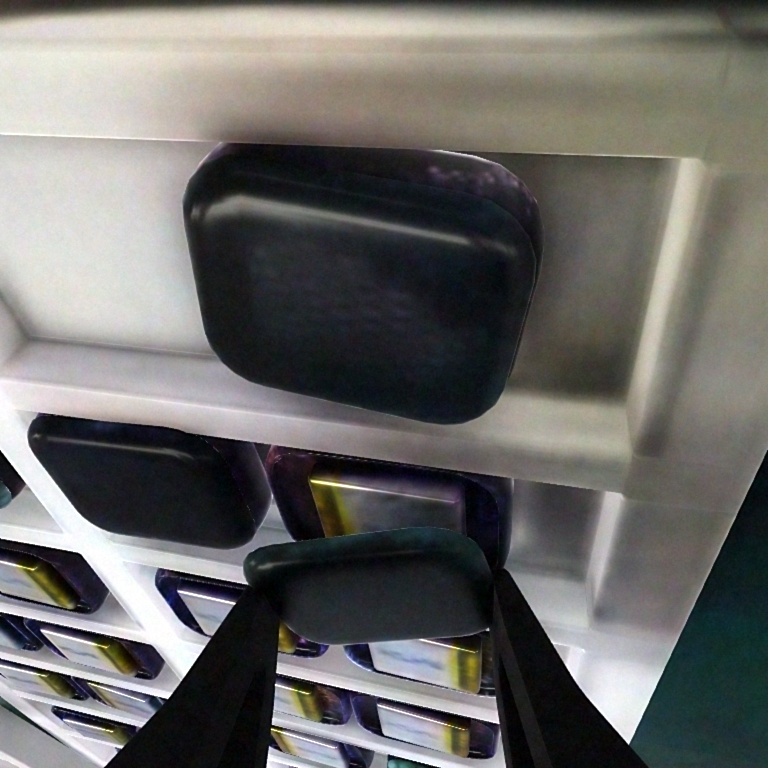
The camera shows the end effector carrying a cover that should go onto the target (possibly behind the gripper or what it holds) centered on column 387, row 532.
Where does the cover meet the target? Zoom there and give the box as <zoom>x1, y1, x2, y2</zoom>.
<zoom>180, 390, 530, 740</zoom>
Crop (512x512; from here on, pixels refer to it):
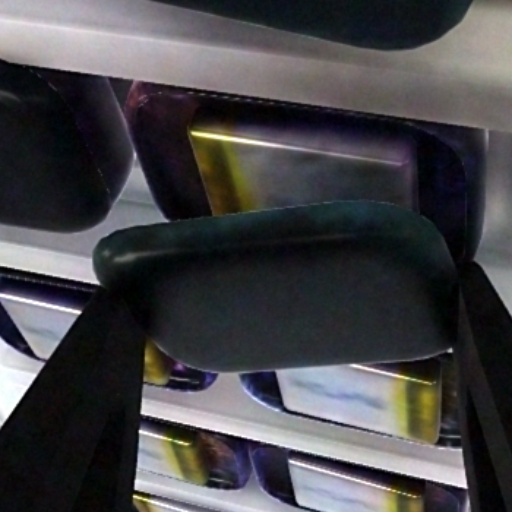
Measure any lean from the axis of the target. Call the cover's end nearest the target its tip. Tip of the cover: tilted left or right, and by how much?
Left by 10°
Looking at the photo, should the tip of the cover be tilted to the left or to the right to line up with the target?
To the right.
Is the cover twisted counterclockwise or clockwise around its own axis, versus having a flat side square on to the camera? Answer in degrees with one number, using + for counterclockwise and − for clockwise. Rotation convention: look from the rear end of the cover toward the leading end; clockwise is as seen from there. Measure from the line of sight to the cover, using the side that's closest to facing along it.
21
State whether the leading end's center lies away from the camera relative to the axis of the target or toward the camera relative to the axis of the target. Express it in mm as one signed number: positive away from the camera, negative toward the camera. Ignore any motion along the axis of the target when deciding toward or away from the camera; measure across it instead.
8.5
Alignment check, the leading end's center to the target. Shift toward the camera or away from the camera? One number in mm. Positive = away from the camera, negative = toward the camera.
-8.5
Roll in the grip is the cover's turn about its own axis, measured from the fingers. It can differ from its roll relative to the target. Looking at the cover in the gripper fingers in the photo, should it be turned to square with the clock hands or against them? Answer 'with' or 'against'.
with
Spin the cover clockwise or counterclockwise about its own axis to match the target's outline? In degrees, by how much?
Clockwise, 12°
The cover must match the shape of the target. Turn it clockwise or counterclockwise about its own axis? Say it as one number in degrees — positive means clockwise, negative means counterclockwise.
12
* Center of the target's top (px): [304, 208]
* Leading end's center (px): [285, 288]
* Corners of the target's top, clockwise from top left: [181, 131], [410, 162], [415, 278], [217, 245]
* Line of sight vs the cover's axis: 63°
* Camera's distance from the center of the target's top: 12.6 cm
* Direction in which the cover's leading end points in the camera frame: [0.06, -0.71, 0.70]
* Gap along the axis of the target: 7.4 mm
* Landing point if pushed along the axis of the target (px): [299, 240]
